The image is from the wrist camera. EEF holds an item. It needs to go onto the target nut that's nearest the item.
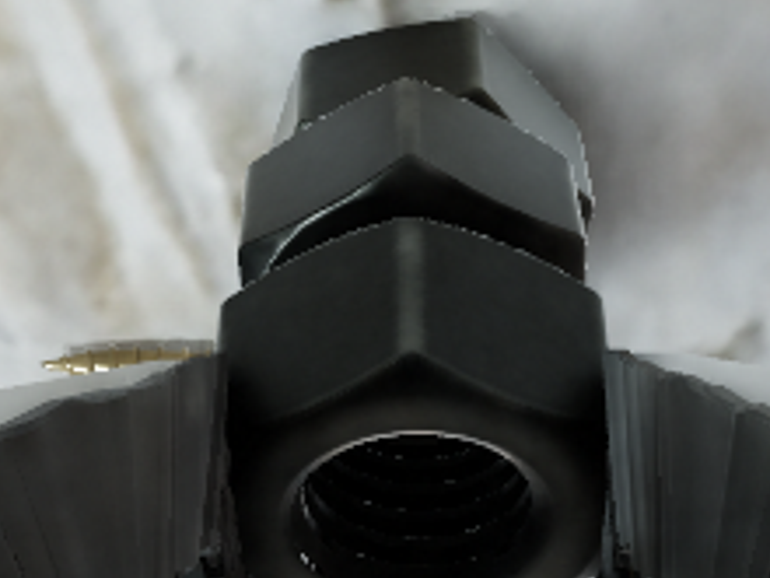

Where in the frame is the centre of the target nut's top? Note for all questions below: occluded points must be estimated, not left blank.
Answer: (416,337)
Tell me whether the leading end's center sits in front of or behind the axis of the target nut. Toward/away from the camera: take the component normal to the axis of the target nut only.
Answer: In front
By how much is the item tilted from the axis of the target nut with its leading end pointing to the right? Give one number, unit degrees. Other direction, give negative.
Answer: +1
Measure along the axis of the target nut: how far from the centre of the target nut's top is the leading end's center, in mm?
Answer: 6.3 mm
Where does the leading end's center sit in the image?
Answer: (414,361)
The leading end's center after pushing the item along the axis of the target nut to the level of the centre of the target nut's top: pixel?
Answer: (412,299)
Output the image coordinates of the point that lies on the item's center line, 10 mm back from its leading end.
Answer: (417,495)
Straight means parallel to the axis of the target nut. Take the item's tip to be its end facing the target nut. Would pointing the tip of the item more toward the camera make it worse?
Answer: Yes
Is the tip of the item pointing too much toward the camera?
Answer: Yes
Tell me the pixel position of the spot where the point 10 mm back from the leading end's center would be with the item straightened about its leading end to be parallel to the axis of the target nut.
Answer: (419,472)
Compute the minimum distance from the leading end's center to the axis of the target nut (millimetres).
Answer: 2.8 mm
